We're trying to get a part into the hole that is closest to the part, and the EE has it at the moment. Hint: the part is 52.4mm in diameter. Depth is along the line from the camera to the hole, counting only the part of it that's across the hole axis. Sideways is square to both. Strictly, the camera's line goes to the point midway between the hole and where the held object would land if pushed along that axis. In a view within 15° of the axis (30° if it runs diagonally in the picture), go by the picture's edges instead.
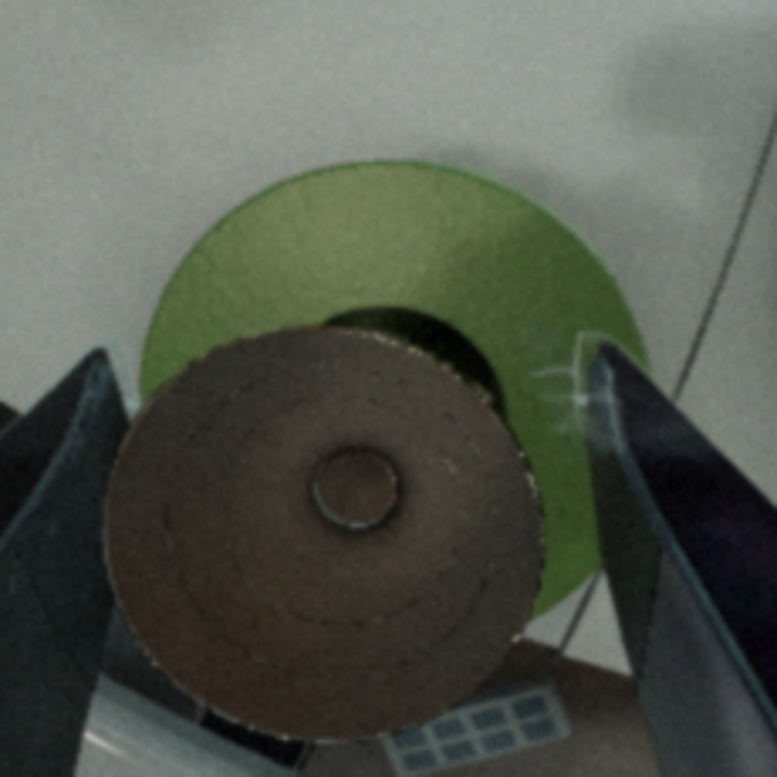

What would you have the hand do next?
Swing the part's tail end 14° further from the camera, pivoting on its leading end. Move the part 2.9 mm to the left and 3.4 mm nearer to the camera. Then push it straight in.
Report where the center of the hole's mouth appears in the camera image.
(386, 421)
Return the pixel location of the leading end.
(384, 449)
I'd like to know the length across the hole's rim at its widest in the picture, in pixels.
240 px
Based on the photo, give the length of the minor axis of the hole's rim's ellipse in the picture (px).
222 px
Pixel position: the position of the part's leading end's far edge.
(320, 545)
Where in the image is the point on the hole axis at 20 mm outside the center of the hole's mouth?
(370, 446)
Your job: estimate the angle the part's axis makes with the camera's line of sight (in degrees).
5°
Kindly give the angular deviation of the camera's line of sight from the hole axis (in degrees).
18°
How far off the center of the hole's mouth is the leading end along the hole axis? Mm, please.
Unclear from this far: roughly 0 to 15 mm. A closer look would settle it.
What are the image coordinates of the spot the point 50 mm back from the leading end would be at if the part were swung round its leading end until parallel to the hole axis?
(335, 527)
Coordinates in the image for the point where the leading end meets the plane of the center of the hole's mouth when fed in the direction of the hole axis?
(389, 440)
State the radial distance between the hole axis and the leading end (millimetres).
4.5 mm
